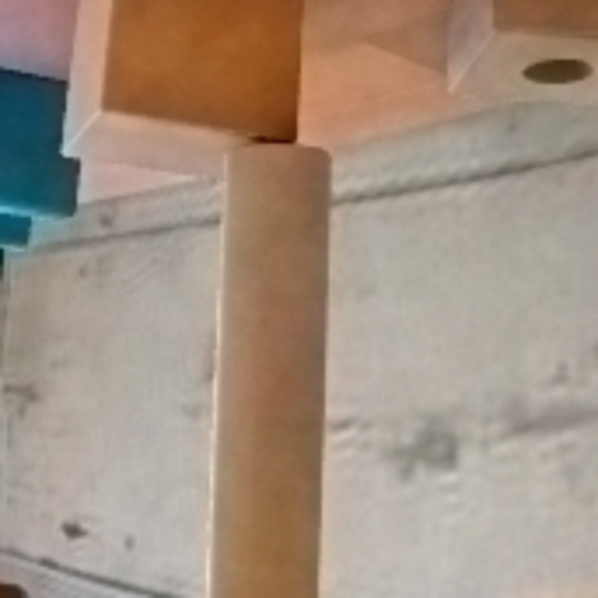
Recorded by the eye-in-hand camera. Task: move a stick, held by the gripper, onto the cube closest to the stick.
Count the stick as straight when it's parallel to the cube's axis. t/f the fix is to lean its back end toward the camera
true
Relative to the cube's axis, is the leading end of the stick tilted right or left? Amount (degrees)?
1° left
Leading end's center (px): [278, 153]
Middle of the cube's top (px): [172, 151]
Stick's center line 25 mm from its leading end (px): [274, 326]
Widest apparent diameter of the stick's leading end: 106 px
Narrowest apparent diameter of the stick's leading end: 21 px
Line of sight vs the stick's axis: 79°
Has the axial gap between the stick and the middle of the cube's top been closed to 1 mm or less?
Yes
